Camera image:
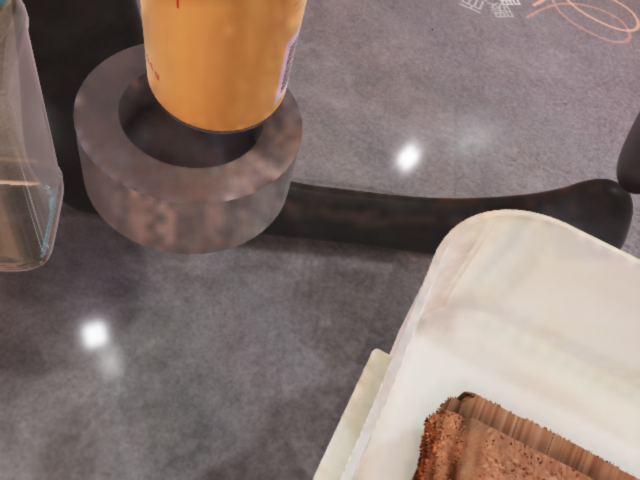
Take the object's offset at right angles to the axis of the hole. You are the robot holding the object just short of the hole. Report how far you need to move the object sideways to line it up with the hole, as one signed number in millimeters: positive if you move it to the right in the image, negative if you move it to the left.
-11.3 mm
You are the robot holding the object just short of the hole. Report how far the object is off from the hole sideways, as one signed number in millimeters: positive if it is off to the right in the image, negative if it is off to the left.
+11.3 mm
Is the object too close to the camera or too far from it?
Too far
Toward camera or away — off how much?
9.7 mm away from the camera.
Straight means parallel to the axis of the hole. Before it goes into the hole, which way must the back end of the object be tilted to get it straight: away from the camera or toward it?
The back end must be tilted 10° away from the camera.
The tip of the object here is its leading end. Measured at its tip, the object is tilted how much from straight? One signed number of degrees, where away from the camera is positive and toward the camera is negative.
+10°
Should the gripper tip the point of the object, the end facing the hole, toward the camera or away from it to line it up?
Toward the camera
